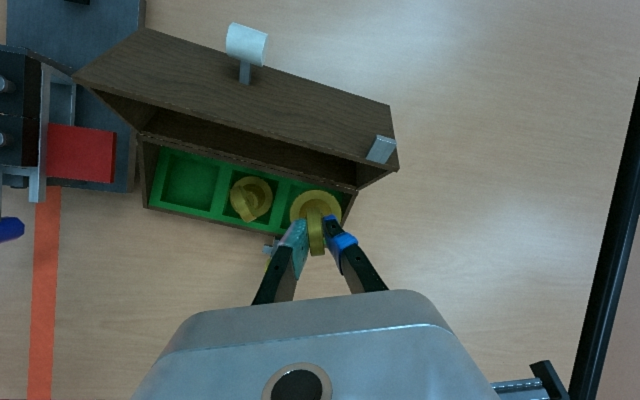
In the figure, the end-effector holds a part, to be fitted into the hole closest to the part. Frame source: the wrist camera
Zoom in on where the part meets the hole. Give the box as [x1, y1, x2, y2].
[240, 140, 360, 260]
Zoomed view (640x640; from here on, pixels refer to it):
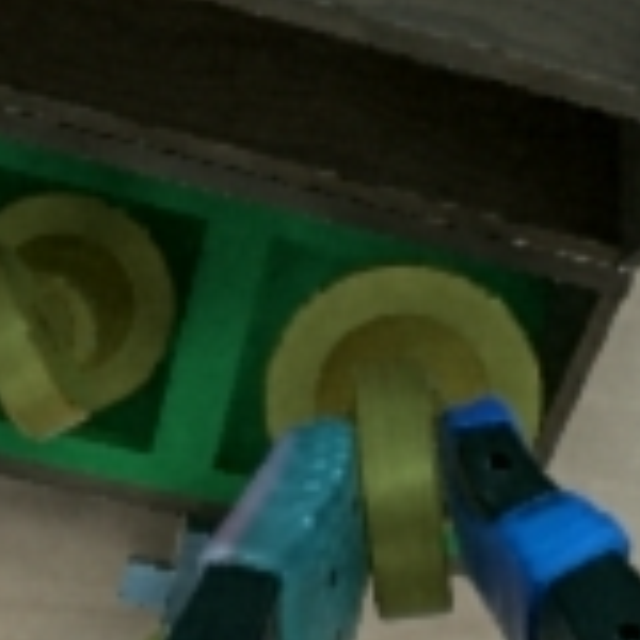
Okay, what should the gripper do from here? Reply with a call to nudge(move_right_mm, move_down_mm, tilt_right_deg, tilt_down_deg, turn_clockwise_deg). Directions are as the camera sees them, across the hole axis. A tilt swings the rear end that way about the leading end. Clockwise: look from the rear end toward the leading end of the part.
nudge(-2.5, 4.6, 7, -1, 0)
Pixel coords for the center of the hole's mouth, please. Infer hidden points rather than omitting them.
[358, 380]
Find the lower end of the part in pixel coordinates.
[403, 394]
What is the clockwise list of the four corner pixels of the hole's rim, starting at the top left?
[270, 233], [504, 292], [443, 522], [210, 469]
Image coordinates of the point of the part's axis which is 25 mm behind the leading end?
[403, 426]
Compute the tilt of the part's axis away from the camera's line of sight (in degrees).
9.7
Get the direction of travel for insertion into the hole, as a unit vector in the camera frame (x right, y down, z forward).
[-0.14, -0.11, 0.98]
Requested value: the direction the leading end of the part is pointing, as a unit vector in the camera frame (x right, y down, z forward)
[-0.02, -0.12, 0.99]
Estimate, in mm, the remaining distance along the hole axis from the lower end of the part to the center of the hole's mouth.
Can't tell exactly from nearly end-on: probably 42 to 69 mm. A look from the side would help.
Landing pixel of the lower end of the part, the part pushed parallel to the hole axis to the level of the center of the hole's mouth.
[372, 354]
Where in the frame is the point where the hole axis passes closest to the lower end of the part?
[386, 425]
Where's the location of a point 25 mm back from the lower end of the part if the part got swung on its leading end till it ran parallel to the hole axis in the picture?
[426, 424]
